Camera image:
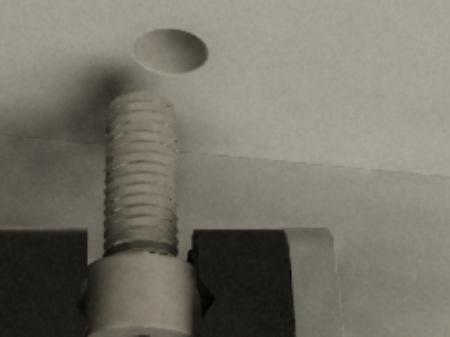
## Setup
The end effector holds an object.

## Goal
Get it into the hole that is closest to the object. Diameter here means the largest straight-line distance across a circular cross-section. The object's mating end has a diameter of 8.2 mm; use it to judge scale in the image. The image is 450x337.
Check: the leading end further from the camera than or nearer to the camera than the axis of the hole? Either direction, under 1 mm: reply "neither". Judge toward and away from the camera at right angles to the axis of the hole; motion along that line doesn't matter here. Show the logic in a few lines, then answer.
Leading end at (141, 109), hole at (170, 53)
Gap along the axis ≈ 8.5 mm
Pushed straight in, it lands at (146, 52)
Its miss has a component of 1.3 px further from the camera
Scale that way ≈ 4.95 px/mm
Offset = 1.3 / 4.95 = 0.3 mm
So: neither
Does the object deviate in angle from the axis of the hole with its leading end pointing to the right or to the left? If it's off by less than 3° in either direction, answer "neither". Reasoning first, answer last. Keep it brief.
Leading end at (141, 109)
20 mm back along its center line: (140, 272)
If it were straight, that would be at (127, 264)
The difference has a component of 13.9 px to the right
At about 9.32 px/mm, that's 13.9 / 9.32 = 1.5 mm
Its tail end leans asin(1.5 / 20) = 4° that way, so its leading end points to the left
So: Left
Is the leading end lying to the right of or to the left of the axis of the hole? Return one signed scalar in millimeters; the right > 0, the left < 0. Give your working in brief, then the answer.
Leading end at (141, 109), hole at (170, 53)
Gap along the axis ≈ 8.5 mm
Pushed straight in, it lands at (146, 52)
Its miss has a component of 23.8 px to the left
Scale that way ≈ 8.19 px/mm
Offset = 23.8 / 8.19 = 2.9 mm
So: -2.9
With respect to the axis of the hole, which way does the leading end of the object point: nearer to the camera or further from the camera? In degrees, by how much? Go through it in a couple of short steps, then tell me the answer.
If it were straight, the object would be seen about 56° from end-on
It's seen about 61° from end-on
Its tail end leans 61 - 56 = 5° further from the camera, so its leading end points nearer to the camera
So: Nearer, 5°
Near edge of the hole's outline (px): (172, 30)
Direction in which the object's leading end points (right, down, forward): [0.01, -0.81, 0.59]
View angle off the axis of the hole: 53°
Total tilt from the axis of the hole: 6°
